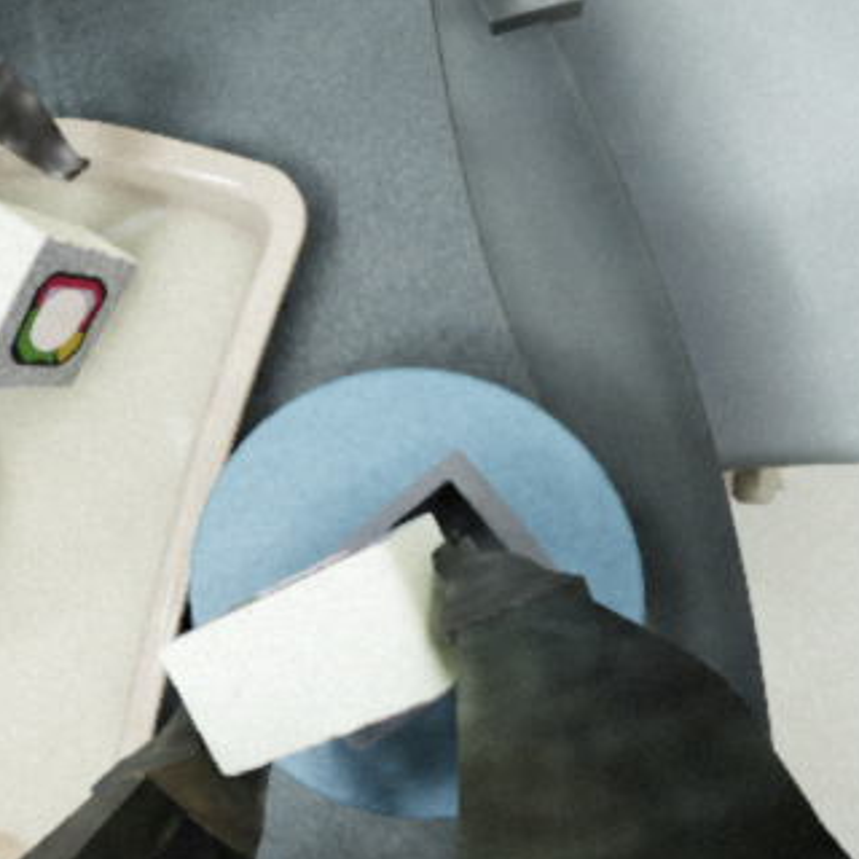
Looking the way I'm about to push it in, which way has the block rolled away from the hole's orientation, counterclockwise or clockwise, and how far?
Clockwise, 15°.
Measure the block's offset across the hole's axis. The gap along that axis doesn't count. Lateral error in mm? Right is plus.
-5.9 mm
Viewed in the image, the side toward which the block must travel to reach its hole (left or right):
Right
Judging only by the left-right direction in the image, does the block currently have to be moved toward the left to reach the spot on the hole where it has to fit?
No
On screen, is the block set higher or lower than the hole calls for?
higher
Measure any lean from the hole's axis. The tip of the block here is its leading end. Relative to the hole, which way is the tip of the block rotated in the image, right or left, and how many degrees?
Right, 3 degrees
